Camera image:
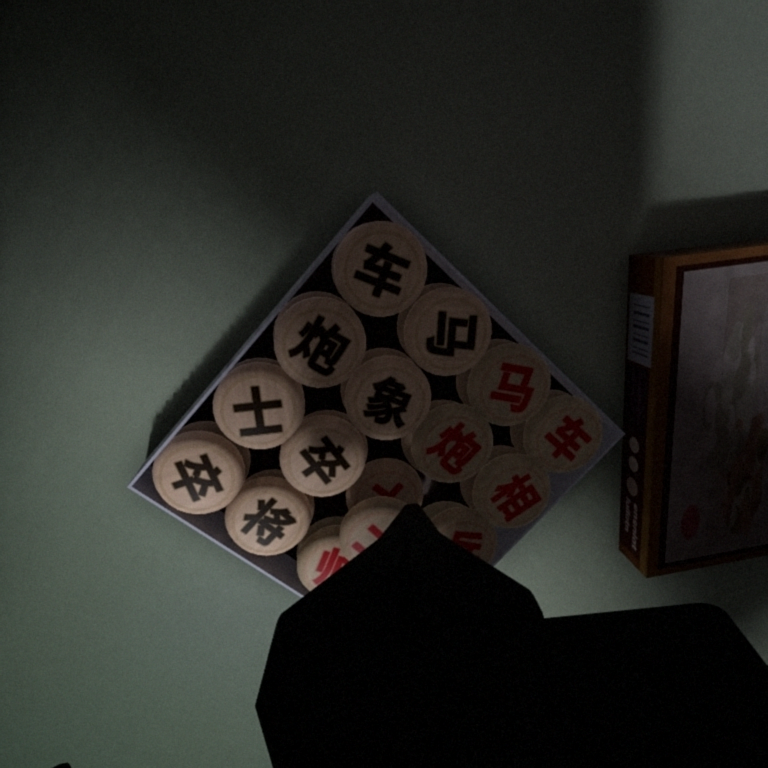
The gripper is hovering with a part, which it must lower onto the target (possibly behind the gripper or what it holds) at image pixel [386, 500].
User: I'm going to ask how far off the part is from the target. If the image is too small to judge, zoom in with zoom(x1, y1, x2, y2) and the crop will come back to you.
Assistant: zoom(320, 420, 480, 580)
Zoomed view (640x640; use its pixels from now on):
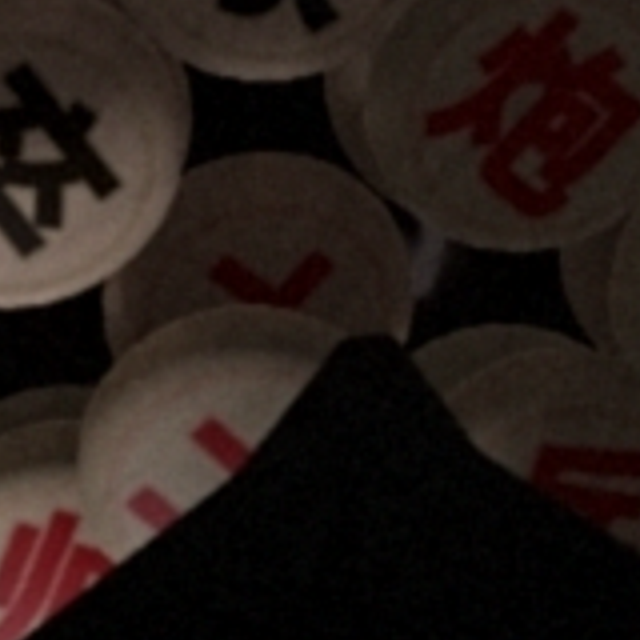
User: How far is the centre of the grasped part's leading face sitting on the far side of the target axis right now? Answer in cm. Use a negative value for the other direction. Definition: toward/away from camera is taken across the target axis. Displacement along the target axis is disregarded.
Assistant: 0.5
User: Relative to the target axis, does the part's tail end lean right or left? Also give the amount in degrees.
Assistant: left, 5 deg
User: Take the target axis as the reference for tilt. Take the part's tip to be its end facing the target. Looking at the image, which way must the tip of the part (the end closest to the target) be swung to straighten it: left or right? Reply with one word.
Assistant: left
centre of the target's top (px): [266, 323]
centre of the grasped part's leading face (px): [244, 434]
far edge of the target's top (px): [298, 447]
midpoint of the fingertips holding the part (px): [378, 405]
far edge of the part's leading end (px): [280, 563]
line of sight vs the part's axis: 33 deg
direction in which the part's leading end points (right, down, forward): [-0.05, -0.30, 0.95]
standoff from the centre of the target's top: 0.8 cm
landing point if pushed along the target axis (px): [231, 381]
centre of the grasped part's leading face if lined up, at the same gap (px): [280, 373]
